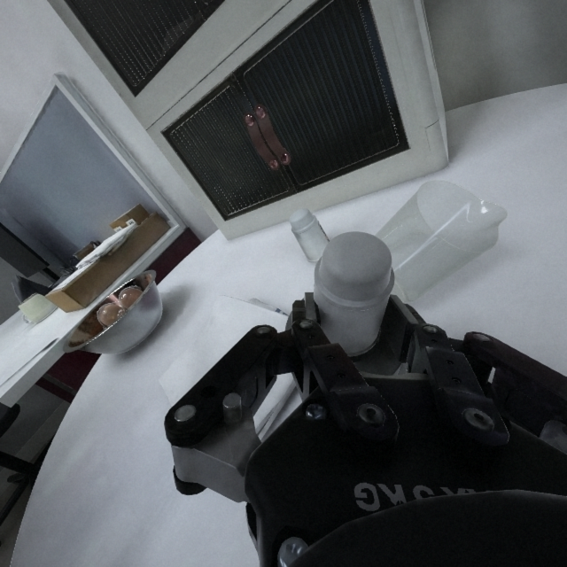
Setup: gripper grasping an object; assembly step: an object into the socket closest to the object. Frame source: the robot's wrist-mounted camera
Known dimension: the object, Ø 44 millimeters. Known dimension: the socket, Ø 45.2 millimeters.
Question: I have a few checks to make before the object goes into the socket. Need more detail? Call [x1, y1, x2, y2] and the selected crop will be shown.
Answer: [230, 190, 450, 410]
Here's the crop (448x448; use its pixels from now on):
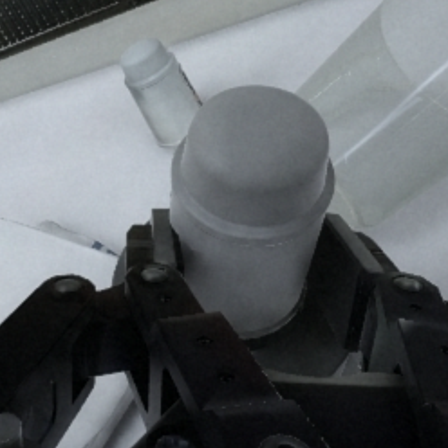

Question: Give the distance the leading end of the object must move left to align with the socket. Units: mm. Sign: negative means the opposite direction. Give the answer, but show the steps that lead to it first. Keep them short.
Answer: Leading end at (232, 273), socket at (230, 286)
Gap along the axis ≈ 6.2 mm
Pushed straight in, it lands at (232, 283)
Its miss has a component of 1.4 px right
Scale that way ≈ 3.18 px/mm
Offset = 1.4 / 3.18 = 0.4 mm
So: 0.4

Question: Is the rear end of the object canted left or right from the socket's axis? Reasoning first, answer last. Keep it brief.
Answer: Leading end at (232, 273)
50 mm back along its center line: (251, 180)
If it were straight, that would be at (236, 166)
The difference has a component of 15.6 px right
At about 4.19 px/mm, that's 15.6 / 4.19 = 3.7 mm
Its rear end leans asin(3.7 / 50) = 4° that way, so its leading end points left
So: right

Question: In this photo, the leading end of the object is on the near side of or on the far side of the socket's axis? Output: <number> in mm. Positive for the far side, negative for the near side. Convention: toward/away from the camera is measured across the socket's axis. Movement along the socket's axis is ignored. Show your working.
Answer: Leading end at (232, 273), socket at (230, 286)
Gap along the axis ≈ 6.2 mm
Pushed straight in, it lands at (232, 283)
Its miss has a component of 2.7 px to the far side
Scale that way ≈ 2.69 px/mm
Offset = 2.7 / 2.69 = 1.0 mm
So: 1.0

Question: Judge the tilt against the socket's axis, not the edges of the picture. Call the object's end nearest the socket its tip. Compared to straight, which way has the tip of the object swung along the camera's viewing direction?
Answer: Away from the camera

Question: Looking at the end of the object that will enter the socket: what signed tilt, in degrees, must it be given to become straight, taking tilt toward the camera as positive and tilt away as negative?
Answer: 5°

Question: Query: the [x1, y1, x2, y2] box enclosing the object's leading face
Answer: [162, 214, 305, 341]

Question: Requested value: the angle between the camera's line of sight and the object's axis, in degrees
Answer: 27

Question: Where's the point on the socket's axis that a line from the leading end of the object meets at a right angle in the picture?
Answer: (230, 276)
